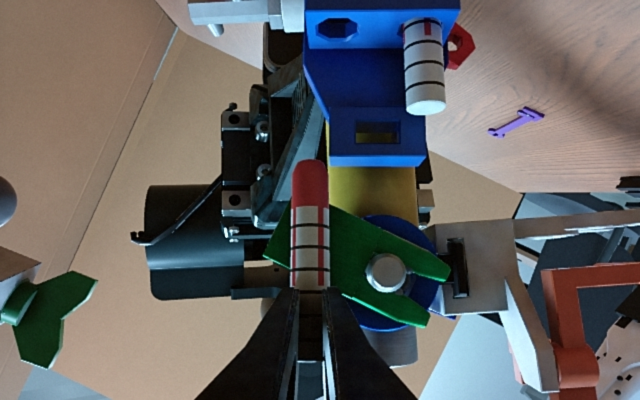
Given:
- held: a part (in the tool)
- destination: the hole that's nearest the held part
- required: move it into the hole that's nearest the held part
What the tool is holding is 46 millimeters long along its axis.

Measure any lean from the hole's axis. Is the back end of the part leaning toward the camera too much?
Yes
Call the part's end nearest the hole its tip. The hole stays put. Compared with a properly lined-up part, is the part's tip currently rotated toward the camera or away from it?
The tip is rotated 6° away from the camera.
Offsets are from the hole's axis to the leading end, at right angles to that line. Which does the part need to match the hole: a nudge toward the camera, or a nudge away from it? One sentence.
It needs a nudge toward the camera.
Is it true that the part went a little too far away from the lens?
Yes
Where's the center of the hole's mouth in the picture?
(337, 29)
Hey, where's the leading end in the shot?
(310, 163)
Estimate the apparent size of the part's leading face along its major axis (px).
31 px
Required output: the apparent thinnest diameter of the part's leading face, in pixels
11 px
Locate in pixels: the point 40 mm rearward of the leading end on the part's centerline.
(310, 332)
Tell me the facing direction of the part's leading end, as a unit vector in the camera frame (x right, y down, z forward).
[0.00, -0.97, 0.25]
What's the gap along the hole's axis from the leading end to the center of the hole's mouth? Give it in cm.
3.2 cm
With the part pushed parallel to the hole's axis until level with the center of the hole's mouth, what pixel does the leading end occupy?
(310, 43)
